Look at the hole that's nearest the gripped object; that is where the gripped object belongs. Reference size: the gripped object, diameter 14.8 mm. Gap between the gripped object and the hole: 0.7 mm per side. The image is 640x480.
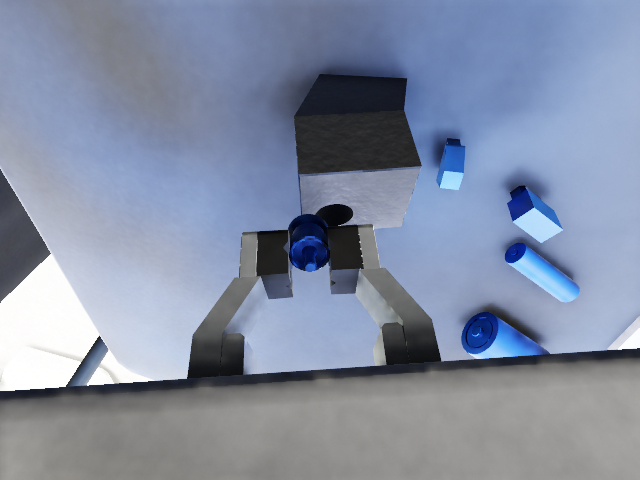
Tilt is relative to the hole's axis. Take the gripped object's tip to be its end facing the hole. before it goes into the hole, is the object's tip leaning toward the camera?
no
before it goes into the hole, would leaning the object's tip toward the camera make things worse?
no
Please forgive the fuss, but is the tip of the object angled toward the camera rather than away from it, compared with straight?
No
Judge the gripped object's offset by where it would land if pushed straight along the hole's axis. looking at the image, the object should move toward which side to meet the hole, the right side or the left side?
the right side
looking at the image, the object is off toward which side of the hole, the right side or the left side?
the left side
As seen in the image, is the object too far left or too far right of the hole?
Too far left
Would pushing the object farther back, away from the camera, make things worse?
No
